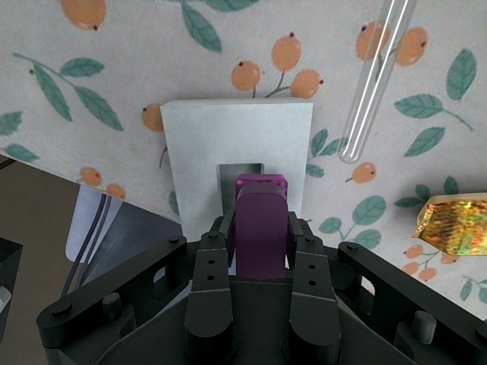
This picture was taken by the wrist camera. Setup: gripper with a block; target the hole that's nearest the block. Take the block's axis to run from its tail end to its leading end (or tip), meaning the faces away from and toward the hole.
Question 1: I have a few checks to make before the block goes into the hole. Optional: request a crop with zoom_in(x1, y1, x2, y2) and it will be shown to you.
zoom_in(180, 130, 340, 290)
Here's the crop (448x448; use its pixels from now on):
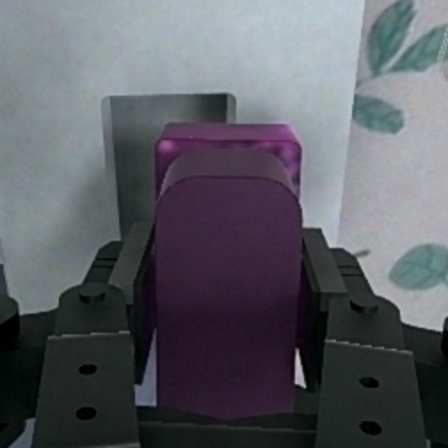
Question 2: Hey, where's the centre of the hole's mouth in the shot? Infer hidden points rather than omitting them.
[171, 203]
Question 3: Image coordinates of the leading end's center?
[224, 241]
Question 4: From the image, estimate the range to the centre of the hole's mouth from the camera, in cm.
17.6 cm
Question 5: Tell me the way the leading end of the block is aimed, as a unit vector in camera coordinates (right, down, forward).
[0.07, -0.24, 0.97]
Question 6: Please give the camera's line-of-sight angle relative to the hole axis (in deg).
32°
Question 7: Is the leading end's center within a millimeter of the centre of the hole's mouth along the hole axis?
No
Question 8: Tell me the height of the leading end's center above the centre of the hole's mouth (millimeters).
14.5 mm
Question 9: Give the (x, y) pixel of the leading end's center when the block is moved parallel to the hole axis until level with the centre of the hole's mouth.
[220, 211]
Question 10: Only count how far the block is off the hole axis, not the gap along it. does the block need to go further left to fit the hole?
yes
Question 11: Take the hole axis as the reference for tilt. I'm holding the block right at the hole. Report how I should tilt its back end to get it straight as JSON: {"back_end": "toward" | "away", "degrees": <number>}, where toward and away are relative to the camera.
{"back_end": "away", "degrees": 13}
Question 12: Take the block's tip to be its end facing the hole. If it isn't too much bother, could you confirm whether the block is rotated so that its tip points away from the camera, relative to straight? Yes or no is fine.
Yes
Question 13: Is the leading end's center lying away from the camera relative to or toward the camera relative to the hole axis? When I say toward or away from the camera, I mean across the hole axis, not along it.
Away
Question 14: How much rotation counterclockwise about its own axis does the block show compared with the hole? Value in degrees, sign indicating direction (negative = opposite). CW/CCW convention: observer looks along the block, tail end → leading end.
-1
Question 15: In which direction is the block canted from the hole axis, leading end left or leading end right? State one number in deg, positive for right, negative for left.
4
